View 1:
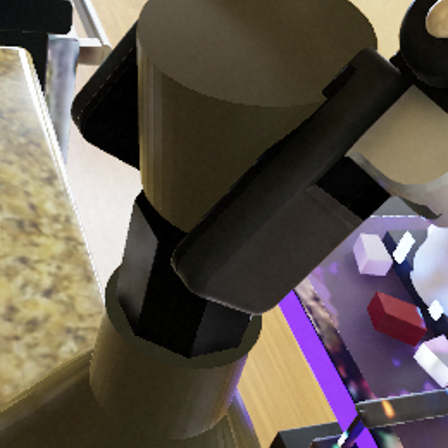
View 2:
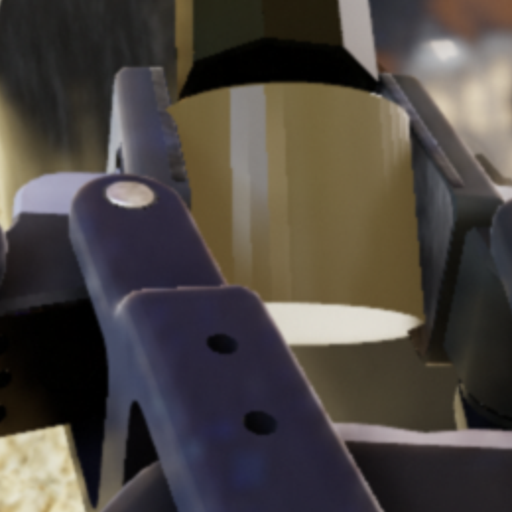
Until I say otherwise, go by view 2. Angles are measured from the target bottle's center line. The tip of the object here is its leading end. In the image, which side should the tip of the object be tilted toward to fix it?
Left

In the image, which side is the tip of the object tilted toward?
Right

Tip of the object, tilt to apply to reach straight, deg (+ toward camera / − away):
-12°

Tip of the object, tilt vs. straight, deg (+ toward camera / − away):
12°

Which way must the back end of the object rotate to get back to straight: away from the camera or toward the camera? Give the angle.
Toward the camera, 12°

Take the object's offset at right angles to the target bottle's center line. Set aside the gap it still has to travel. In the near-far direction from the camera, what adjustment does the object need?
Move it farther from the camera.

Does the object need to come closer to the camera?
No.
